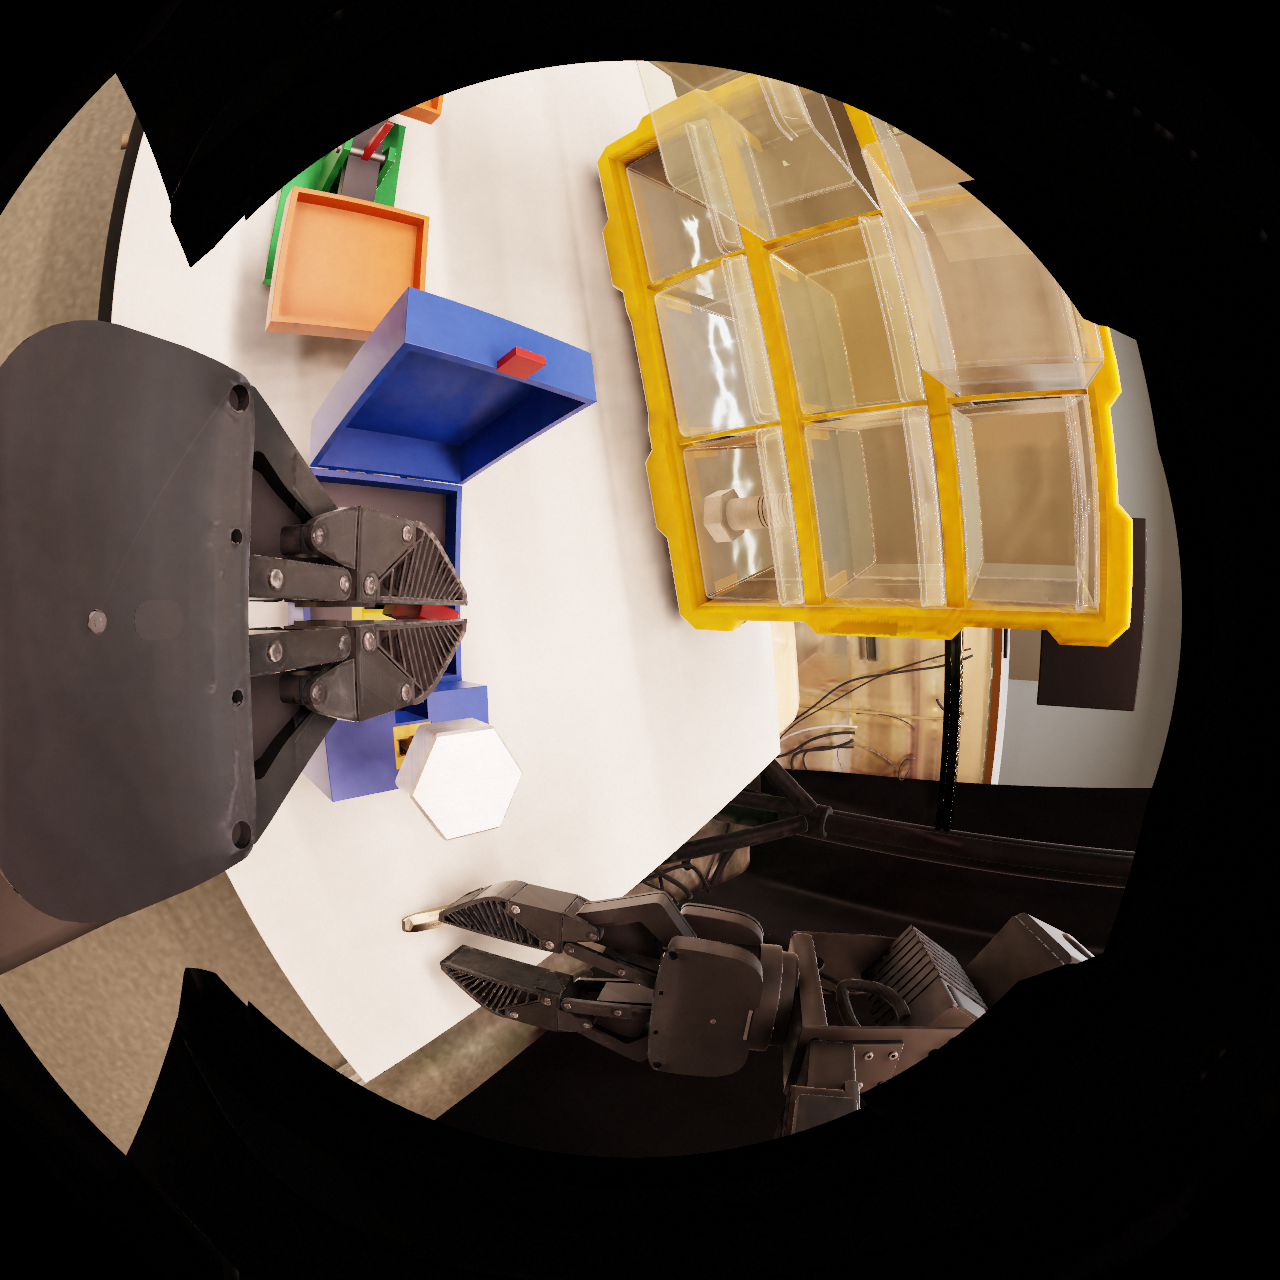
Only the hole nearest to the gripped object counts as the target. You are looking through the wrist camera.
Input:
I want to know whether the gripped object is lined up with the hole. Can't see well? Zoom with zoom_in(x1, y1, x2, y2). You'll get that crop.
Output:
zoom_in(330, 570, 460, 700)
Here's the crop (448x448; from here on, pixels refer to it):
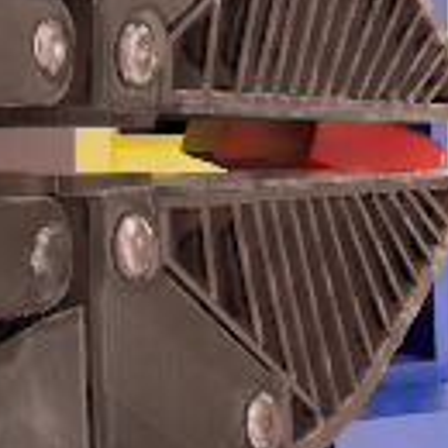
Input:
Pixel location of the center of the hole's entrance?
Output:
x=166, y=112
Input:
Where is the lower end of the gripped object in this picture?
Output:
x=223, y=150
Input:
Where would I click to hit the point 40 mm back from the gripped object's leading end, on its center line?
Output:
x=370, y=153
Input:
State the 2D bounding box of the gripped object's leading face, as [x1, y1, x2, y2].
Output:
[177, 117, 268, 182]
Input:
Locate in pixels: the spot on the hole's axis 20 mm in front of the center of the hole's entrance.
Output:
x=227, y=109
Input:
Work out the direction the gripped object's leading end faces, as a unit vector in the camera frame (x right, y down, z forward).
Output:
[-0.75, -0.05, 0.66]
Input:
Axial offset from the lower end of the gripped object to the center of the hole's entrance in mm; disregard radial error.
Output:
19 mm
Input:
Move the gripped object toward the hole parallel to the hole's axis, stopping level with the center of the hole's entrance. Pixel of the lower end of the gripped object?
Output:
x=166, y=150
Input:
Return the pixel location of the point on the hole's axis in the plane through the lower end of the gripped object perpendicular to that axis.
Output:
x=223, y=109
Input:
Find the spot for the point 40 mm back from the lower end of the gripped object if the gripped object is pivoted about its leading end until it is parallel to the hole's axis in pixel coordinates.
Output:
x=377, y=150
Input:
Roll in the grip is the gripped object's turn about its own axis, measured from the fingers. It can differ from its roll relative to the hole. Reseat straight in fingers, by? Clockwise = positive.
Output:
-19.4°
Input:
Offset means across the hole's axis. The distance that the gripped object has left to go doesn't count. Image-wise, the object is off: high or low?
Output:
Low
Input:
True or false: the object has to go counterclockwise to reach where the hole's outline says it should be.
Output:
True.
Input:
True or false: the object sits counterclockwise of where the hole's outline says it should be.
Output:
False.
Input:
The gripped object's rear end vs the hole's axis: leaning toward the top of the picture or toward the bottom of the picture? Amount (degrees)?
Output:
Down, 0.3°
